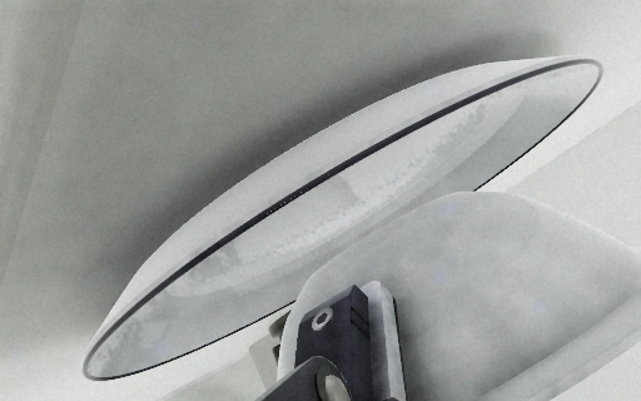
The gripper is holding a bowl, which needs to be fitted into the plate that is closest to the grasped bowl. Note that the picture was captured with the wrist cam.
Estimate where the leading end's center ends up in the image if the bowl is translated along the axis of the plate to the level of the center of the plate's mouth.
(372, 221)
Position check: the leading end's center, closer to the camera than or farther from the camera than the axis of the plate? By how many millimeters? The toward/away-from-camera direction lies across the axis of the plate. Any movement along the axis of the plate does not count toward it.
Unclear from this view: probably between 19 mm closer and 4 mm closer. I'd look again from closer, or from another side.
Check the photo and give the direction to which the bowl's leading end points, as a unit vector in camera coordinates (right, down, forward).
[-0.49, -0.84, 0.24]
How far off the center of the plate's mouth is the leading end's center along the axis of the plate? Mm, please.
7 mm
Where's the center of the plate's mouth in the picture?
(352, 241)
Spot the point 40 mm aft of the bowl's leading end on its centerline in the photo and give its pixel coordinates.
(448, 348)
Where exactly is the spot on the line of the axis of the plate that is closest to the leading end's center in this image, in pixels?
(363, 258)
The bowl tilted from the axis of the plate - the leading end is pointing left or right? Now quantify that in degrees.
right, 1°
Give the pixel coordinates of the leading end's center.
(384, 240)
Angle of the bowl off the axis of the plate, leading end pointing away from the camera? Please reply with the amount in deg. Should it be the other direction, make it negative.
1
